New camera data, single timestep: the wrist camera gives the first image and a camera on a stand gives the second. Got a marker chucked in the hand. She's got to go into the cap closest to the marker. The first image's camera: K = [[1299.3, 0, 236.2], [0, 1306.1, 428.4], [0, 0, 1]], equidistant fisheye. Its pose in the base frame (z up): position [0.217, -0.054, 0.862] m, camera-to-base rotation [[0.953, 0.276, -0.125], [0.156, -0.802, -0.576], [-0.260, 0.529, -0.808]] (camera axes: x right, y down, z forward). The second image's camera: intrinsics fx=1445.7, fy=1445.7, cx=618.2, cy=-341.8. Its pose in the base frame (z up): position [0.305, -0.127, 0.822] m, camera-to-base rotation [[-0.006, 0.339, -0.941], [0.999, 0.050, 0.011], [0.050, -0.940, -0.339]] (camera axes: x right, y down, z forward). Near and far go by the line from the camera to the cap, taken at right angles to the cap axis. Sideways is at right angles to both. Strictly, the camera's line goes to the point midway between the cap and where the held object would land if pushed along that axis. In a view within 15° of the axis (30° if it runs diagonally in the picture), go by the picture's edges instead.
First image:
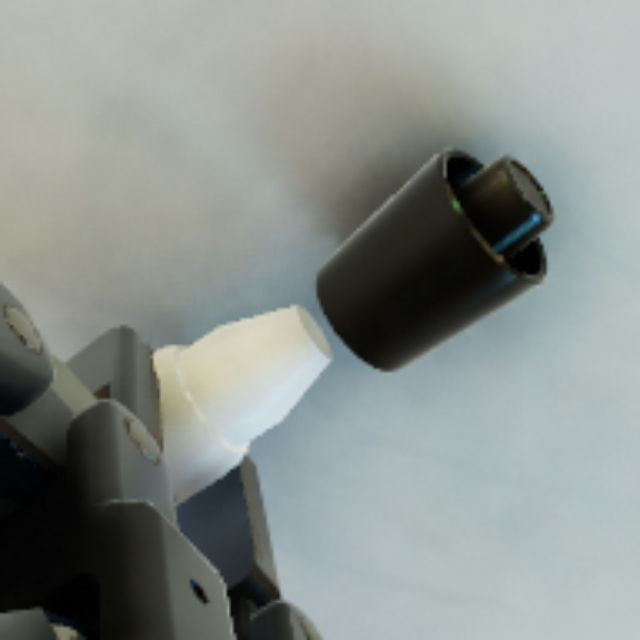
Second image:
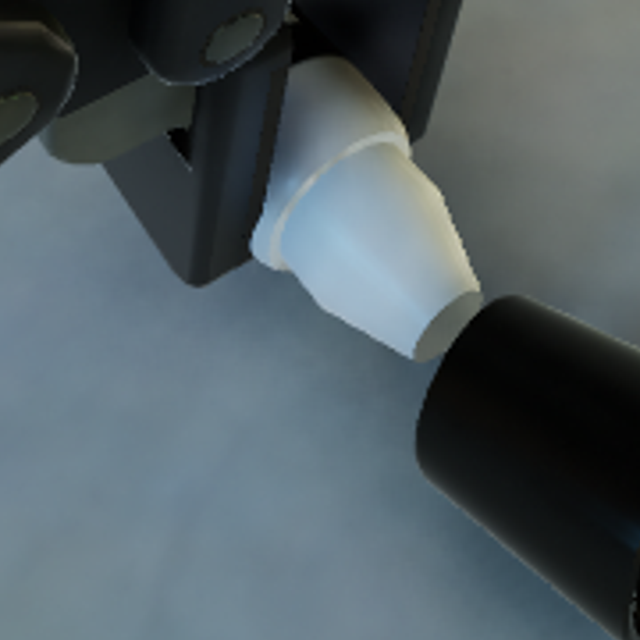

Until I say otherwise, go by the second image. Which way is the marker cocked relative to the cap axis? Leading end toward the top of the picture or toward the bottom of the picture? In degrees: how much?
Down, 15°

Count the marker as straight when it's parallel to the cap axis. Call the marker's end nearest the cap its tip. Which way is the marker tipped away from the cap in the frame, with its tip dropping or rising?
dropping

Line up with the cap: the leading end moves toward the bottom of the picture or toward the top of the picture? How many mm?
Down, 2.8 mm

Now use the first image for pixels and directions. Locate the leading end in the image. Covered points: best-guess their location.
(314, 332)

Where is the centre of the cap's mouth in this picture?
(360, 317)

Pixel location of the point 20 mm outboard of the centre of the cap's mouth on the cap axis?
(253, 400)

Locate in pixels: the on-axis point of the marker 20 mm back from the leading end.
(188, 413)

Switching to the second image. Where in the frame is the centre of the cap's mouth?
(476, 384)

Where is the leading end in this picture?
(448, 326)

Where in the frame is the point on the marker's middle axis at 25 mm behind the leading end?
(290, 142)

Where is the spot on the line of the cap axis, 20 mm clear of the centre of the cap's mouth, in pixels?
(313, 280)

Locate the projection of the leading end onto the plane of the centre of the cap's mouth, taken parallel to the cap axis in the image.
(495, 355)

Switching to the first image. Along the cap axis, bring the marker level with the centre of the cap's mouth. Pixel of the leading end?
(345, 308)

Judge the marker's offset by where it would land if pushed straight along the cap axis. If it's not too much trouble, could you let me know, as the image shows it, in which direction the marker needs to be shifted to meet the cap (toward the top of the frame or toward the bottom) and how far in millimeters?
Toward the bottom of the frame, 2.1 mm

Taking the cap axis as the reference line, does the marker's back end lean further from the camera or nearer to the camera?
Nearer
